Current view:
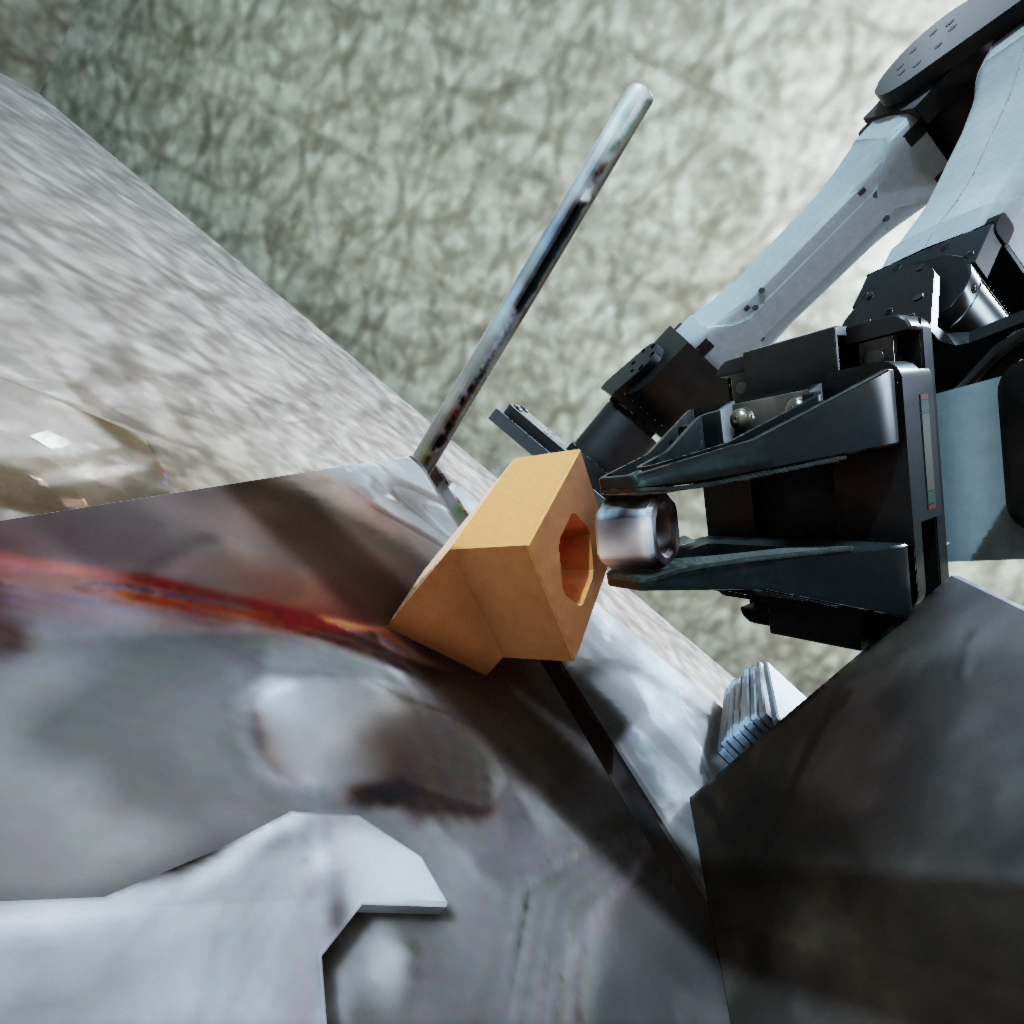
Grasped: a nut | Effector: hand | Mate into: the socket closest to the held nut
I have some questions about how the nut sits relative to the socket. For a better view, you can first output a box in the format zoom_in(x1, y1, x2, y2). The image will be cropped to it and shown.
zoom_in(500, 400, 750, 650)
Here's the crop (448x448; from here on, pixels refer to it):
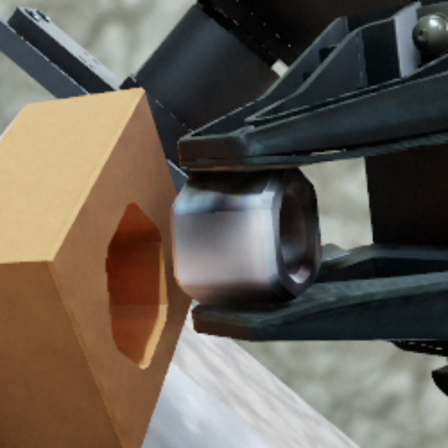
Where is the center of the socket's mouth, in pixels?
[138, 285]
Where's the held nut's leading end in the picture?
[199, 236]
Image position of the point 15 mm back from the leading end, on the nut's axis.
[293, 232]
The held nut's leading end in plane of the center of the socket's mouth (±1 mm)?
no
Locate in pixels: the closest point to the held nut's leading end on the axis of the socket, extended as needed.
[184, 283]
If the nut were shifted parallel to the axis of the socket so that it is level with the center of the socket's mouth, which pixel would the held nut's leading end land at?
[155, 239]
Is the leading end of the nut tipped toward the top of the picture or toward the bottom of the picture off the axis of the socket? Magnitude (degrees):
up, 1°
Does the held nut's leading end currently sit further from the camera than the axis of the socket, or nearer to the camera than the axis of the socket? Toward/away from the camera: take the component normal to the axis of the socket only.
further
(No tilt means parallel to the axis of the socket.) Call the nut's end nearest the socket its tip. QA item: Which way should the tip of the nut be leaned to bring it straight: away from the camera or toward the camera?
The tip should be leaned 7° toward the camera.
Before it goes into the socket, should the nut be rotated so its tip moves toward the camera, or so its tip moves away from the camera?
It should be rotated so its tip moves toward the camera.
